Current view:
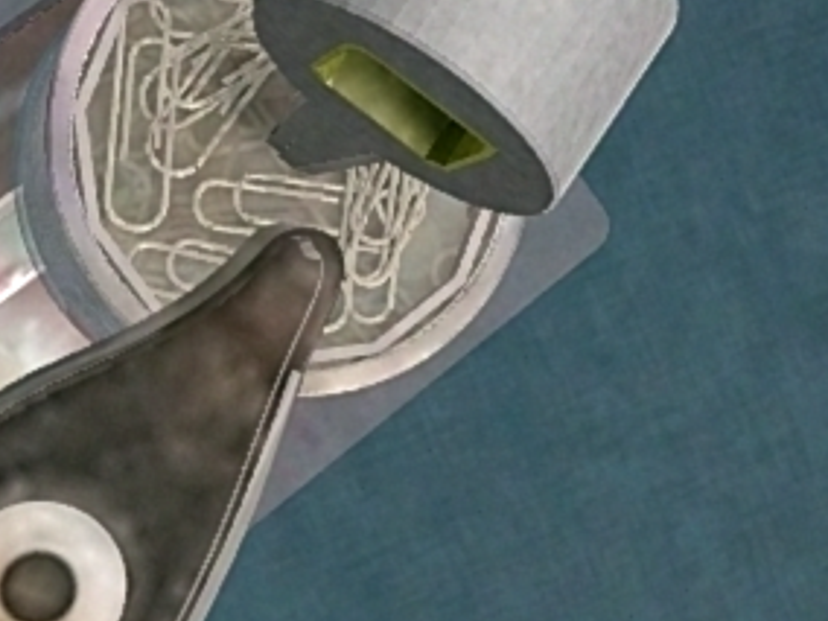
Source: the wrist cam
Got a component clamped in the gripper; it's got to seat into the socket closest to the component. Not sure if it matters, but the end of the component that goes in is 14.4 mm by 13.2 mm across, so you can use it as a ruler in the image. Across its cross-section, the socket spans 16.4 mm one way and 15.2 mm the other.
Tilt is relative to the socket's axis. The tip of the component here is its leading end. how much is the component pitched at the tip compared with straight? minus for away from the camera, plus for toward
+7.7°
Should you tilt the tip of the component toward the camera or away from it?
away
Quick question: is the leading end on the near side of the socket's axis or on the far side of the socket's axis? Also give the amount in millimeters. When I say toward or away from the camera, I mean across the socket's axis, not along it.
Far side, 2.2 mm
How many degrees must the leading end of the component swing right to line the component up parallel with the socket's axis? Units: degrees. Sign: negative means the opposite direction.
-3.7
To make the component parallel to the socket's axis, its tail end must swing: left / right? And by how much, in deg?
Right, 3.7°
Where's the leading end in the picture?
(320, 231)
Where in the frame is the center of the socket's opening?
(399, 109)
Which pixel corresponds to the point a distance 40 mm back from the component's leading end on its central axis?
(66, 553)
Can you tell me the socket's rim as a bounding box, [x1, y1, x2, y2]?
[312, 44, 492, 168]
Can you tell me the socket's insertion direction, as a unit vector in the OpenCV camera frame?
[0.56, -0.81, 0.17]
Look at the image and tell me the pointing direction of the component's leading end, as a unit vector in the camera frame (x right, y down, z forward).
[0.62, -0.78, 0.03]
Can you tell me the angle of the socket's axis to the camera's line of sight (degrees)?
72.0°
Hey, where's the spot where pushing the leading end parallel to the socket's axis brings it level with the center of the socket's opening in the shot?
(399, 117)
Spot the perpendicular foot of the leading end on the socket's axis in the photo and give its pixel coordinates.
(319, 224)
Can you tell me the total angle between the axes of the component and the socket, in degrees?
8.5°
